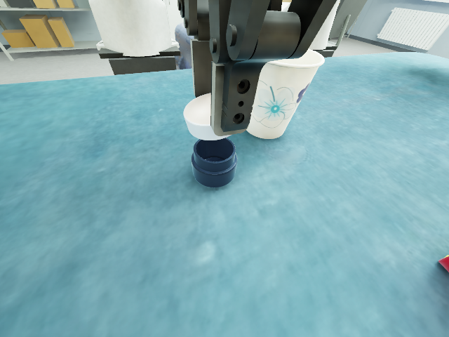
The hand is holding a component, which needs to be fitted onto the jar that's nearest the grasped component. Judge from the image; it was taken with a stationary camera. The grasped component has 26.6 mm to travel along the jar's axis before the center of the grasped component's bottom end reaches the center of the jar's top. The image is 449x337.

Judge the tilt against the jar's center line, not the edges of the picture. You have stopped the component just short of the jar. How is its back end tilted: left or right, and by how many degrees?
Left, 11°
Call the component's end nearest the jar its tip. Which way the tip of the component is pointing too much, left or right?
It points too much to the right.
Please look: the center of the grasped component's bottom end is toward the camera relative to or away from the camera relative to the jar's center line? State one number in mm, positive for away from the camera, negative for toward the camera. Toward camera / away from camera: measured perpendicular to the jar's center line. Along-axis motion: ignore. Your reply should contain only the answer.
-2
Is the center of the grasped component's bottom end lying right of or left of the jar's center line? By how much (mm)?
0 mm
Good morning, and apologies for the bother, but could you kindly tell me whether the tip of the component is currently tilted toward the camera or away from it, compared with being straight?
Away
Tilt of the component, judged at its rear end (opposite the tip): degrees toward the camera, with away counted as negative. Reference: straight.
3°
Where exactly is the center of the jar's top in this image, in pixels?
(214, 147)
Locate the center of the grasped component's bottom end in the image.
(215, 121)
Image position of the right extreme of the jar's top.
(235, 148)
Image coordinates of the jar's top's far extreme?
(215, 134)
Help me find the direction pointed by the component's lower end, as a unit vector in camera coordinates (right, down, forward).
[0.12, 0.62, 0.77]
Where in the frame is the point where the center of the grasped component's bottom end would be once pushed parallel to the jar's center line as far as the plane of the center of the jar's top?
(214, 149)
